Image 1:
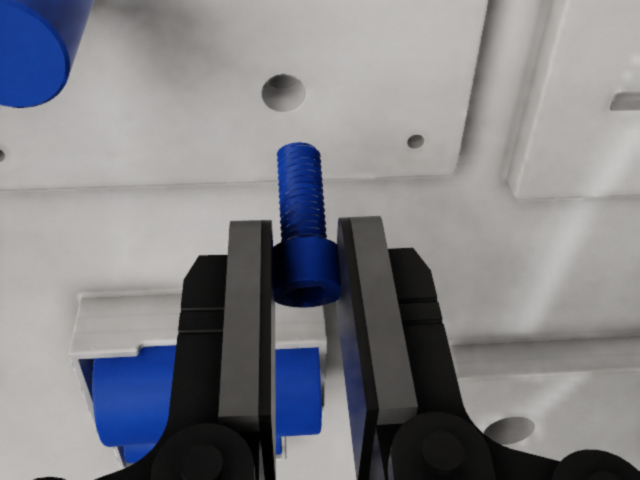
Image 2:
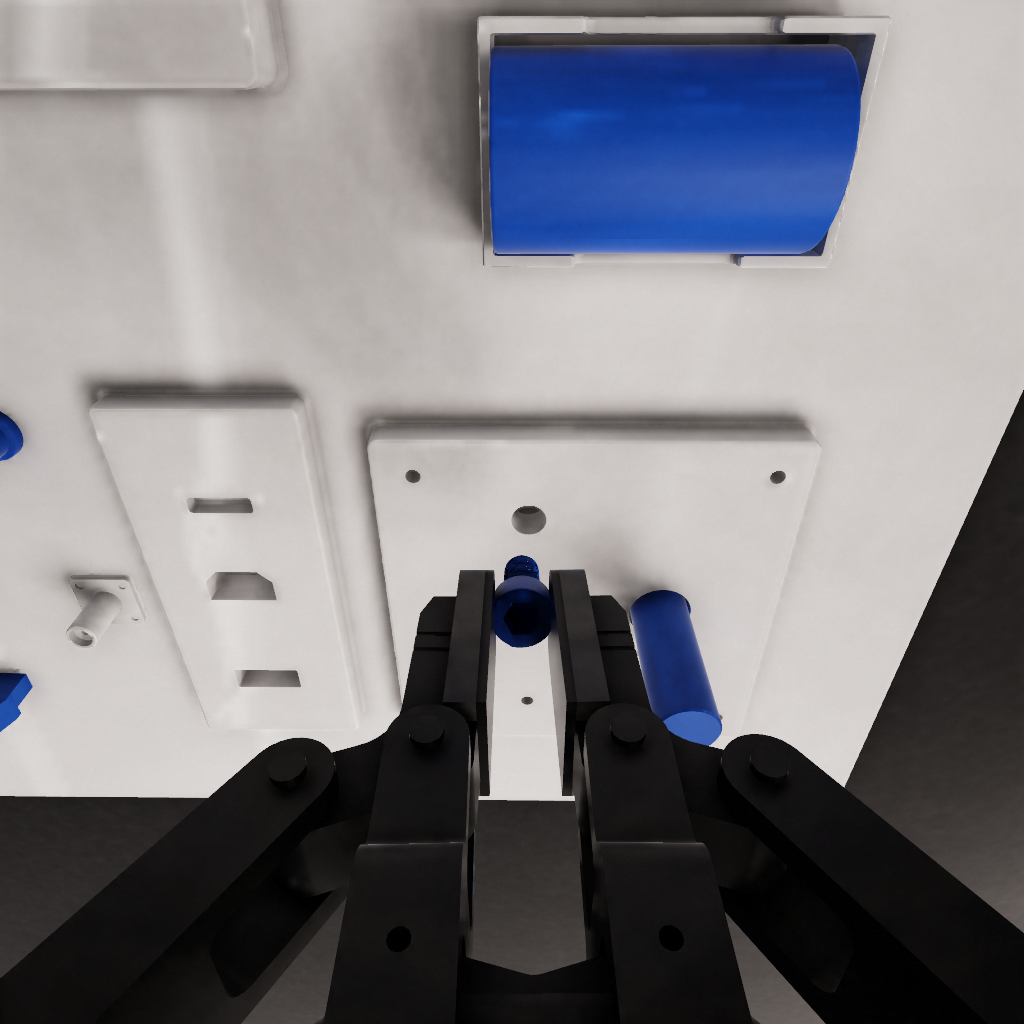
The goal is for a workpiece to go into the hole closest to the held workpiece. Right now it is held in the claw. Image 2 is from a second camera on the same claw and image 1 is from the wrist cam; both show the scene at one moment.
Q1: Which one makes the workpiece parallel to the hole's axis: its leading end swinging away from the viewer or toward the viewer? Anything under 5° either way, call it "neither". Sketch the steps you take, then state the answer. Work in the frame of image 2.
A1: Leading end at (521, 571)
20 mm back along its center line: (522, 603)
If it were straight, that would be at (521, 631)
The difference has a component of 24.4 px toward the viewer
At about 3.55 px/mm, that's 24.4 / 3.55 = 6.9 mm
Its rear end leans asin(6.9 / 20) = 20° that way, so its leading end points away from the viewer
=> toward
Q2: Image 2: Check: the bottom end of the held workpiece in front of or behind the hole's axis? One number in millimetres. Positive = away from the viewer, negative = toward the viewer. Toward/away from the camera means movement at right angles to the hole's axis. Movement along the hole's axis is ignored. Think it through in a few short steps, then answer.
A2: Image 2: leading end at (521, 571), hole at (528, 520)
Image 1: leading end at (298, 153), hole at (283, 94)
Let g be the gap along the axis, d the offset away from image 2's camera, and s the offset to the right in image 2
s ≈ -1.9 mm
In image 2 it looks 11.9 mm out along the axis: 0.57 g + 0.82 d + 0.01 s = 11.9
In image 1 it looks 11.0 mm out along the axis: 0.53 g - 0.85 d - 0.03 s = 11.0
Solving: g = 20.8 mm, d = 0.1 mm
=> 0.1
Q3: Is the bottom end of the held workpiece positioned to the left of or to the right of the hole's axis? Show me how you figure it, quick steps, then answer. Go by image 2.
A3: Leading end at (521, 571), hole at (528, 520)
Gap along the axis ≈ 20.7 mm
Pushed straight in, it lands at (521, 520)
Its miss has a component of 7.2 px to the left
Scale that way ≈ 3.86 px/mm
Offset = 7.2 / 3.86 = 1.9 mm
=> left
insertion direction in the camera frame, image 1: [-0.08, -0.69, 0.72]
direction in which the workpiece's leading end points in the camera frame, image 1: [-0.07, -0.89, 0.44]
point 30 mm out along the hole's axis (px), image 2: (530, 597)
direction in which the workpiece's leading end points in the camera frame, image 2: [0.01, -0.25, 0.97]
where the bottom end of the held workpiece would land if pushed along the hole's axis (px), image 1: (293, 93)
